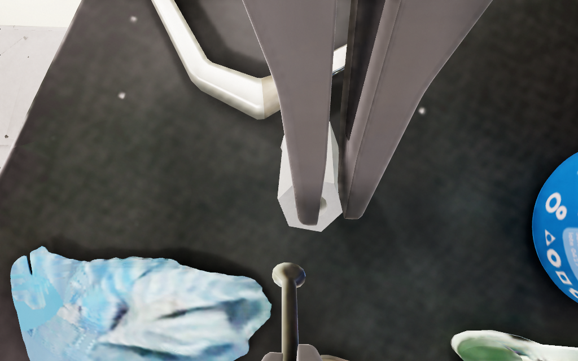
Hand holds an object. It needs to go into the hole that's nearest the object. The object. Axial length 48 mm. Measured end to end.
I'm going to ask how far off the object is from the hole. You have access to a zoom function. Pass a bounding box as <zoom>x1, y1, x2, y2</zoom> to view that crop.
<zoom>190, 131, 420, 361</zoom>
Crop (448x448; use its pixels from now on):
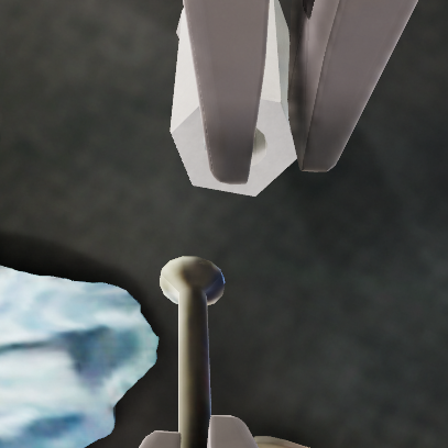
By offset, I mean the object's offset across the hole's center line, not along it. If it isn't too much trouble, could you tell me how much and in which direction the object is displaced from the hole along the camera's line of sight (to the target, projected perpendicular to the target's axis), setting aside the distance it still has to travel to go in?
2.4 mm away from the camera
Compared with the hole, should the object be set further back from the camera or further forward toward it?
Further forward
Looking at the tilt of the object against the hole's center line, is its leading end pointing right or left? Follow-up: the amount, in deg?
Left, 1°
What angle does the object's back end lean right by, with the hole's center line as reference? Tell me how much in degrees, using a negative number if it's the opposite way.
1
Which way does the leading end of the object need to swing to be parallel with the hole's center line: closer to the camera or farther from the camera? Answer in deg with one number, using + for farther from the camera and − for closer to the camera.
-1
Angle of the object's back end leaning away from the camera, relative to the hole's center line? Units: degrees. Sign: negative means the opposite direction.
-1
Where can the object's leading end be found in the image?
(192, 277)
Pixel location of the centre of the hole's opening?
(235, 144)
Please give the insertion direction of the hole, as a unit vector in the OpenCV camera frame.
[0.03, -0.48, 0.88]
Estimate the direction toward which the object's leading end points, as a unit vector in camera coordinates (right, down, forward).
[0.02, -0.47, 0.88]
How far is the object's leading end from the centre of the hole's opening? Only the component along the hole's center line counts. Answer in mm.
28.2 mm
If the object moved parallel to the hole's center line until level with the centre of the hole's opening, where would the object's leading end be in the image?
(199, 157)
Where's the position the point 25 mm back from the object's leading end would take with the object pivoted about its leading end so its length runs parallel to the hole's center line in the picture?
(184, 426)
